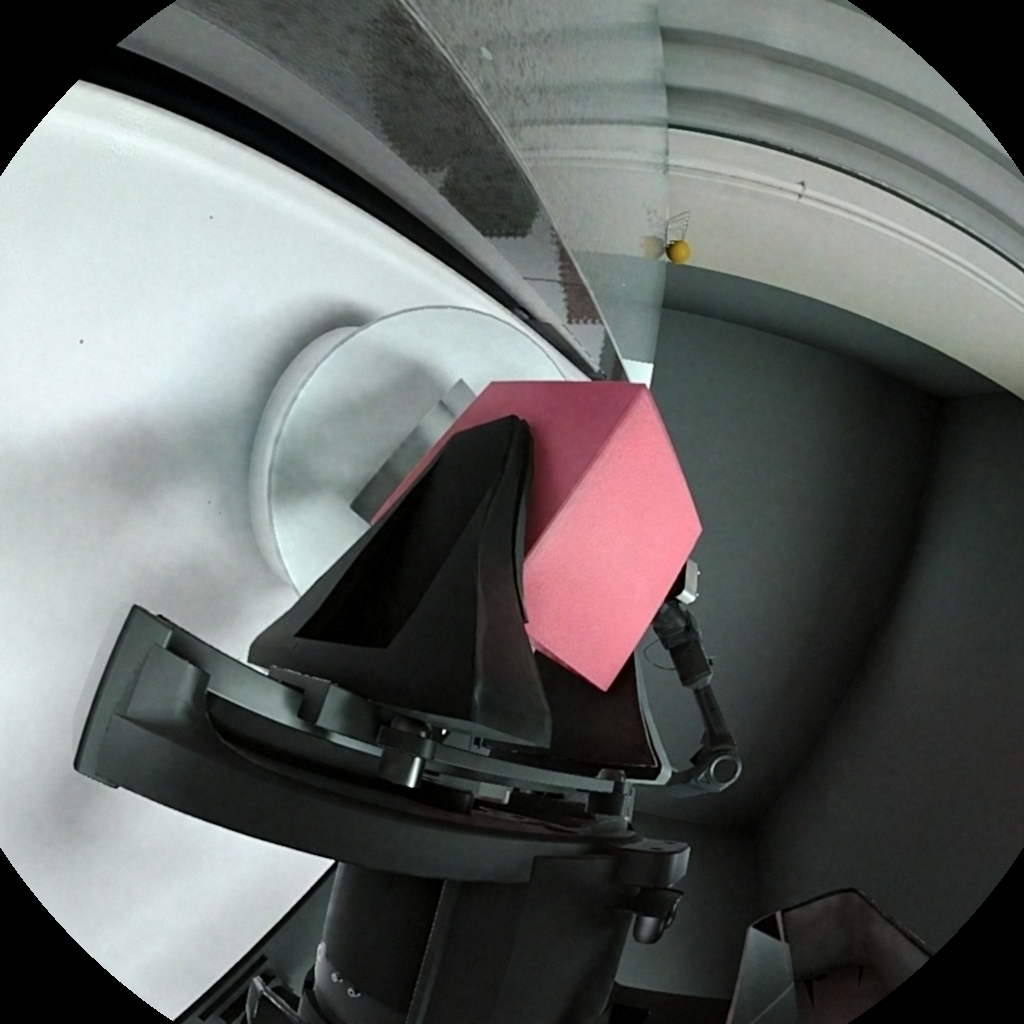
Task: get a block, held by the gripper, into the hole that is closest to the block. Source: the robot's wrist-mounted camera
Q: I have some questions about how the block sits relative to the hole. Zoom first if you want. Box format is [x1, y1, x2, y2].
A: [250, 170, 780, 700]
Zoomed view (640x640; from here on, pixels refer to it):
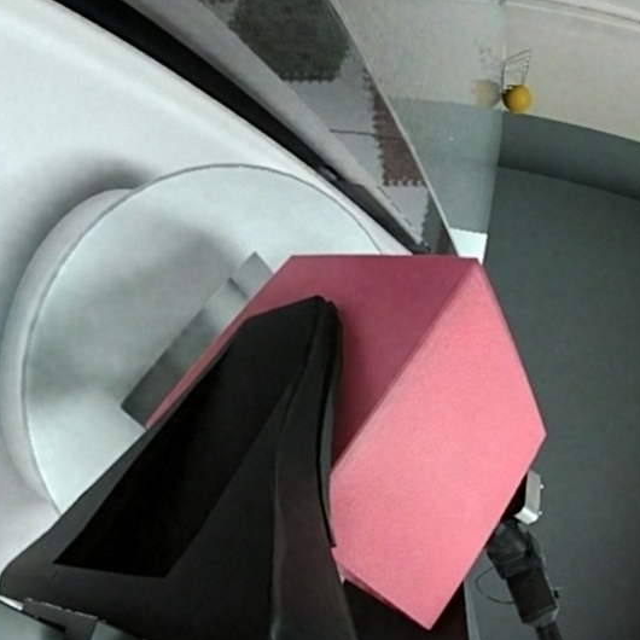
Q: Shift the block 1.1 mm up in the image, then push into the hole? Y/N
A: No. Swing the block's tail end 4° closer to the camera, pivoting on its leading end. Then make that move, and slide it straight in.
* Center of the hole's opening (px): (253, 389)
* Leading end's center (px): (285, 403)
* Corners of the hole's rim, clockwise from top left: (254, 250), (359, 377), (256, 517), (118, 406)
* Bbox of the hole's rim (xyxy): [118, 250, 359, 517]
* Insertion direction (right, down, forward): [-0.59, -0.18, 0.79]
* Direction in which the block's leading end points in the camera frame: [-0.63, -0.22, 0.75]
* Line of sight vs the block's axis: 38°
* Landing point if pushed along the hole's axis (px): (253, 393)
